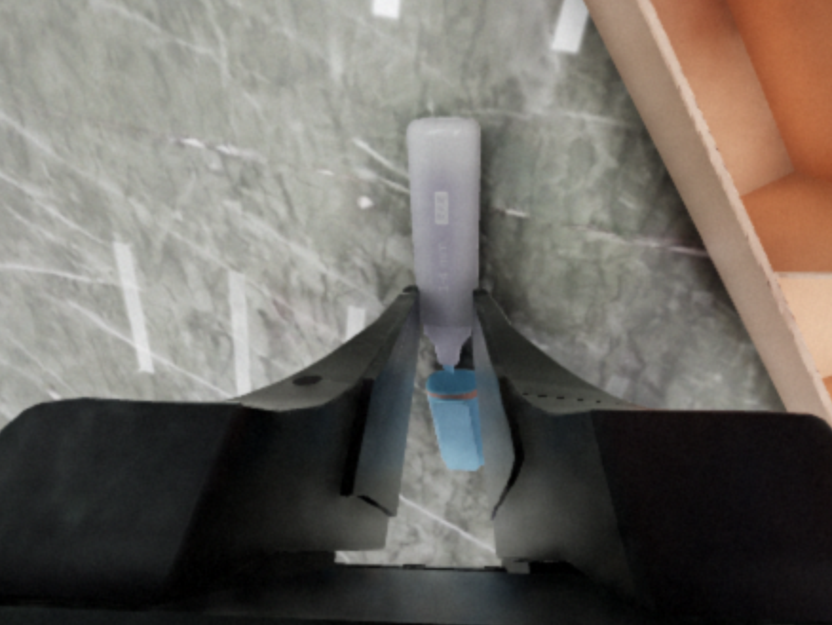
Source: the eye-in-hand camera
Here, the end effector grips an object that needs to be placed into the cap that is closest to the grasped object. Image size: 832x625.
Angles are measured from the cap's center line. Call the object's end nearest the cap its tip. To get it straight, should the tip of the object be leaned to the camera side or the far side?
Lean it 3° to the camera side.
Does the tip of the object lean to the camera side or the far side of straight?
It leans to the far side, by 3°.
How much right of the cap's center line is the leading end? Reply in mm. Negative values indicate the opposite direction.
0.0
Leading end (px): (450, 372)
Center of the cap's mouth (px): (452, 381)
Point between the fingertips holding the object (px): (446, 276)
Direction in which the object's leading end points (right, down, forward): [0.02, 0.91, 0.41]
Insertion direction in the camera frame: [0.16, 0.91, 0.38]
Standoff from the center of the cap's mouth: 5.1 mm
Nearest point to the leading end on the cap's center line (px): (450, 371)
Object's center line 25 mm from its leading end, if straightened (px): (441, 321)
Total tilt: 8 degrees
